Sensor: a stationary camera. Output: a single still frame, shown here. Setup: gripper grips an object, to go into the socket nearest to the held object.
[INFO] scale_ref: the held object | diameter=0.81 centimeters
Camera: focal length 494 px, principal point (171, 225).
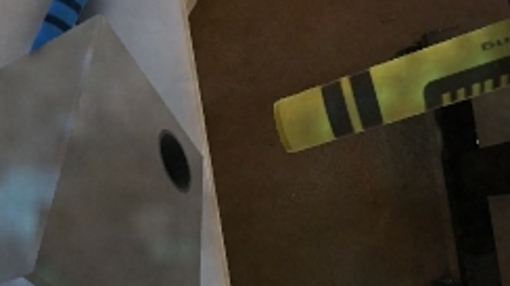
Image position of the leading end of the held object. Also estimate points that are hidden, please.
(281, 128)

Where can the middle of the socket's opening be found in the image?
(175, 161)

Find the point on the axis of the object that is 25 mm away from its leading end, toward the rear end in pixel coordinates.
(466, 66)

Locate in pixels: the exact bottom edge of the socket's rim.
(185, 188)

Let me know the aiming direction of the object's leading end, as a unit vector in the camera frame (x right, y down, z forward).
[-0.88, 0.24, 0.42]

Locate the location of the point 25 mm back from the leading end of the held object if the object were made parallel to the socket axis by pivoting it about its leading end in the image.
(465, 61)

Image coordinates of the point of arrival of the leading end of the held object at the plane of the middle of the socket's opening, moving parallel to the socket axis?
(185, 162)

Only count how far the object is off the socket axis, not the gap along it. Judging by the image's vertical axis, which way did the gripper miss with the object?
Down

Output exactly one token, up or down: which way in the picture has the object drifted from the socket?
down

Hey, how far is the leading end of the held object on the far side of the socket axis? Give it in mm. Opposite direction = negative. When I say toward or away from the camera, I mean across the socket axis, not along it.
4.0

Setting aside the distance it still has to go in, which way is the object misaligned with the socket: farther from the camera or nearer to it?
Farther
